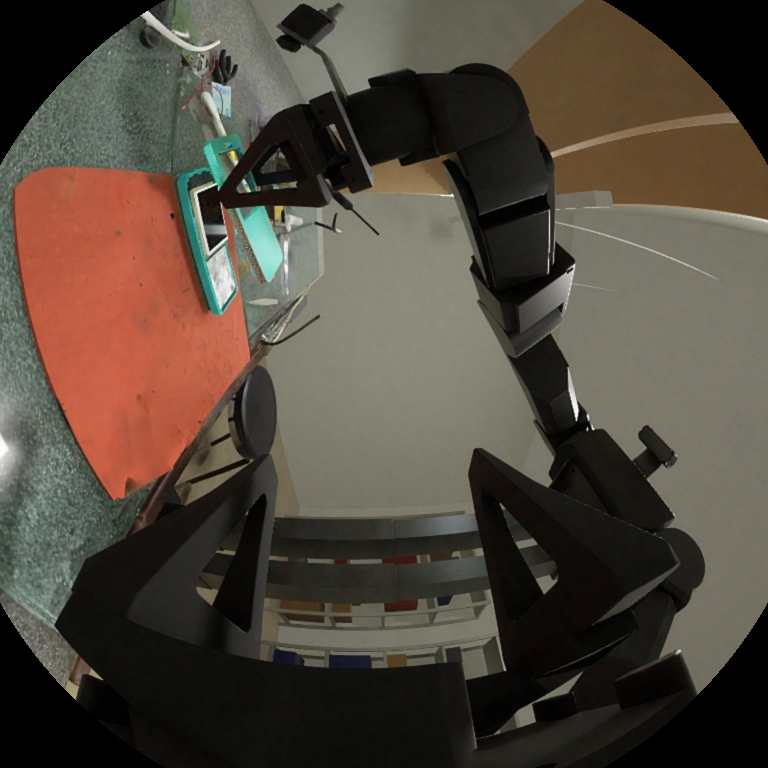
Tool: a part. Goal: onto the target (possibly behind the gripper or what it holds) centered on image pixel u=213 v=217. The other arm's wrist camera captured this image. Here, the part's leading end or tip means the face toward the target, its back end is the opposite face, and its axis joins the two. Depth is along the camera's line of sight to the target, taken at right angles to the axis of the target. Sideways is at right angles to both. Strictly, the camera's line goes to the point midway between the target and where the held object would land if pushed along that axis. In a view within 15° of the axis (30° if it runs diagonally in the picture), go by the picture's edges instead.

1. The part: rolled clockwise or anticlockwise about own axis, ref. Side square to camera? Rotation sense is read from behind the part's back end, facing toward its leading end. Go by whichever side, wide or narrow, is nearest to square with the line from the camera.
Anticlockwise
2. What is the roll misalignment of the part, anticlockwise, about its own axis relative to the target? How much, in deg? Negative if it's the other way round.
4
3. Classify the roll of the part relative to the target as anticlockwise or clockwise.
Anticlockwise
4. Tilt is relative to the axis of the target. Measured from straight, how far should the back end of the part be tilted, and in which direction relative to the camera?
4°, away from the camera
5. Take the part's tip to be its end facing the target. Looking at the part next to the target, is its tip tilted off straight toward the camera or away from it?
Its tip is tilted off away from the camera.
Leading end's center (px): (241, 211)
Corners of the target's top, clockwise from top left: (195, 191), (217, 182), (228, 238), (209, 255)
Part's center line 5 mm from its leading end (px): (247, 209)
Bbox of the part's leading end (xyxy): [200, 142, 275, 287]
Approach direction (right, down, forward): [-1.00, 0.02, -0.04]
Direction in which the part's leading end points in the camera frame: [-0.98, 0.12, 0.12]
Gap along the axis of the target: 26.9 mm
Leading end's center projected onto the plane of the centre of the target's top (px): (212, 217)
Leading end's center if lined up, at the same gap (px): (242, 211)
